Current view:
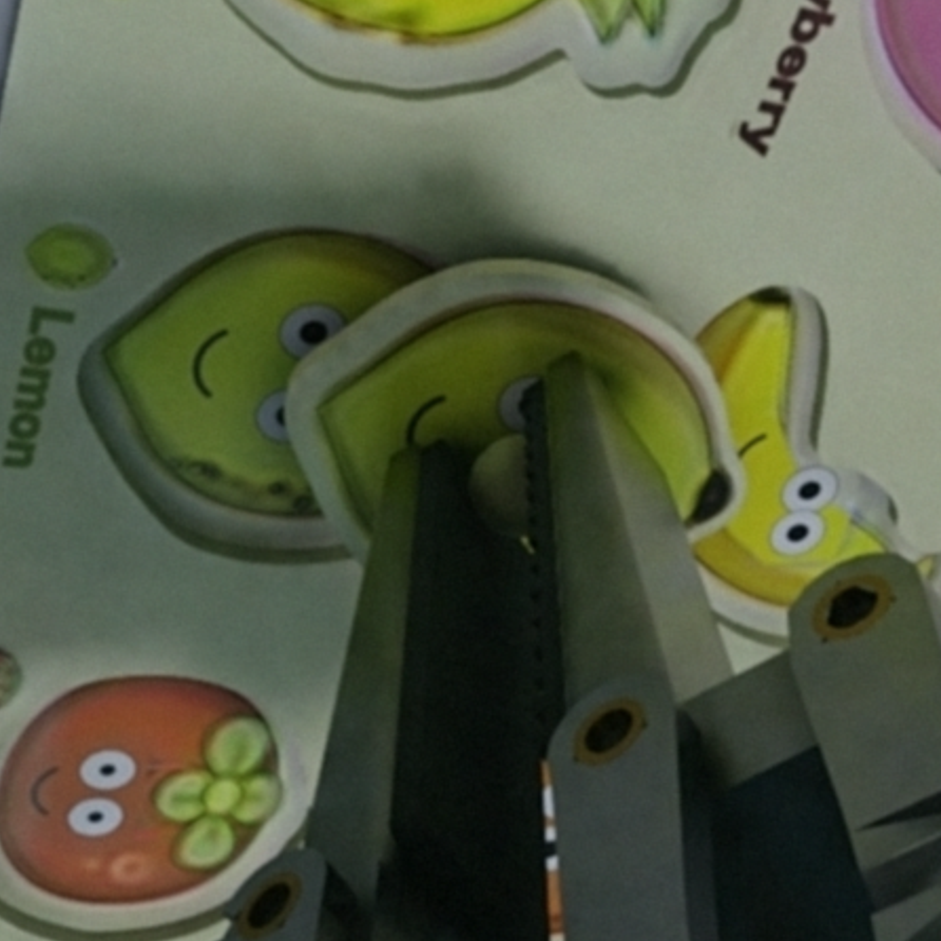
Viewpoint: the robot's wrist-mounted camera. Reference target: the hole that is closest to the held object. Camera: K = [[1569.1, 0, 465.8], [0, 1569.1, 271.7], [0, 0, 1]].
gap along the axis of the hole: 9.4 mm
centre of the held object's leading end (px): (518,439)
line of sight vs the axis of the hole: 36 degrees
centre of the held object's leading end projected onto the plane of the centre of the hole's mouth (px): (502,395)

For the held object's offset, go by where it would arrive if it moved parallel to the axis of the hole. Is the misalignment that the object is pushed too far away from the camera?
Yes

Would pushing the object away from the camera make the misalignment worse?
Yes

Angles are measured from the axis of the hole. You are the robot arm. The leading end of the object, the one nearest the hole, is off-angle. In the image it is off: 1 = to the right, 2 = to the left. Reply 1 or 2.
1

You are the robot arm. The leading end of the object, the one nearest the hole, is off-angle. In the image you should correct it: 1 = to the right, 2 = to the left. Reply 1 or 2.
2
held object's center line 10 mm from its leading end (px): (524,488)
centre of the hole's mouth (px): (319,407)

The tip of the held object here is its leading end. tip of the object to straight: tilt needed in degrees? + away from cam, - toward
-4°
